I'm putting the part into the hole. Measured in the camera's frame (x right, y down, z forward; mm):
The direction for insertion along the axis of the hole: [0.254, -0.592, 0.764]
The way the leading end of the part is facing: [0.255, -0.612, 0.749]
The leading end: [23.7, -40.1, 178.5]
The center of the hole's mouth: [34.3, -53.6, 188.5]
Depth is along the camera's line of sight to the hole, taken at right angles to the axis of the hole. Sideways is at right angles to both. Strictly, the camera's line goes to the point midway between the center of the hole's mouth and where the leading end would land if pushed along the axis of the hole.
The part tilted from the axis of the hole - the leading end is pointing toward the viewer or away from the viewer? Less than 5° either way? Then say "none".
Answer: none

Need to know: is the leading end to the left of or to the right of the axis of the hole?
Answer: Left

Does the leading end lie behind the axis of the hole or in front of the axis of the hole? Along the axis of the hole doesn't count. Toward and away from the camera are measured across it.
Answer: Behind
